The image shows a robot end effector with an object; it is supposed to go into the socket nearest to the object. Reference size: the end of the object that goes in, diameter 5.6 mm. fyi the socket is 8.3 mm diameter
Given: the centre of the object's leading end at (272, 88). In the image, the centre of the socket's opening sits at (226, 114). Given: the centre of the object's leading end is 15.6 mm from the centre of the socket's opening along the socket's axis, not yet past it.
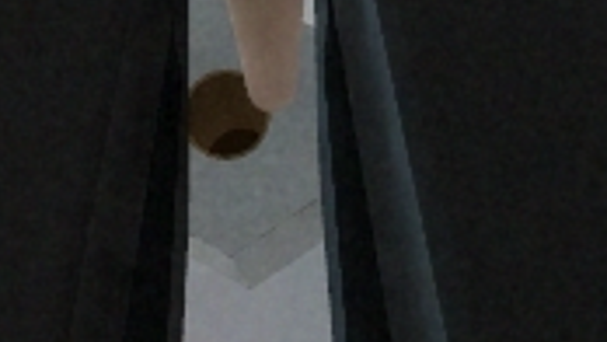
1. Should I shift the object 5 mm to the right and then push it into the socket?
Not yet. That move goes the wrong way. Shift the object 5 mm to the left. Then slide it straight in.

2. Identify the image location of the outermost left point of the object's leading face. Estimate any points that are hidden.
(247, 88)

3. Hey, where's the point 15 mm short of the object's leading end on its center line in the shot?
(270, 59)

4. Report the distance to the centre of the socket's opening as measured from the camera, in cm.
17.6 cm

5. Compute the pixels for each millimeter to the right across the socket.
9.8

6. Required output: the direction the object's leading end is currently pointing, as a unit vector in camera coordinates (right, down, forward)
[0.02, 0.35, 0.94]

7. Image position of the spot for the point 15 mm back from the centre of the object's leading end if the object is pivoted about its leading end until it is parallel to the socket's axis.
(268, 59)

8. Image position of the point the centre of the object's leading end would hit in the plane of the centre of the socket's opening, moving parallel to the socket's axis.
(275, 113)

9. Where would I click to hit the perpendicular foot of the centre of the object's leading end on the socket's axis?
(218, 89)
